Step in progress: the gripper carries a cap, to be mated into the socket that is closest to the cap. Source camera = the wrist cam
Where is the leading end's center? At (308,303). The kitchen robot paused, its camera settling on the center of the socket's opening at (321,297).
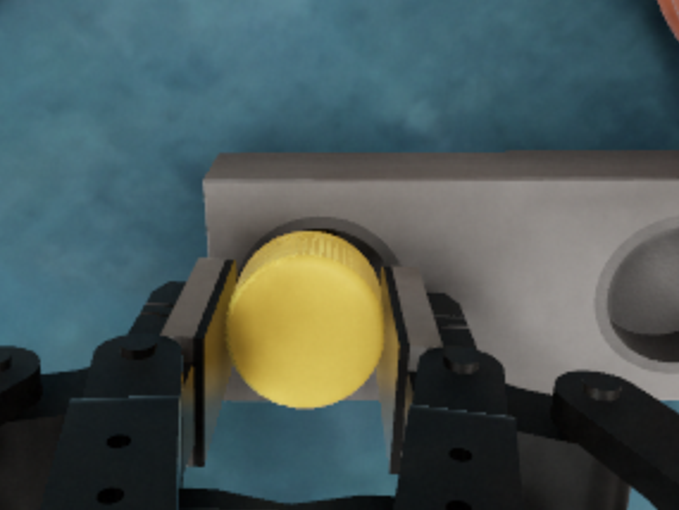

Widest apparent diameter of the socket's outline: 148 px
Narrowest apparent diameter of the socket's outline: 134 px
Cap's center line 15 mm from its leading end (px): (305,325)
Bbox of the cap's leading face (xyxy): [235, 231, 381, 372]
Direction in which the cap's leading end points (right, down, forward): [-0.01, -0.15, 0.99]
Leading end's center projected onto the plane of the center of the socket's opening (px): (309,295)
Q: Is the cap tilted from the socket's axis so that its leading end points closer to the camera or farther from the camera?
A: Farther
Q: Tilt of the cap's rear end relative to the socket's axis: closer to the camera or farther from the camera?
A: Closer
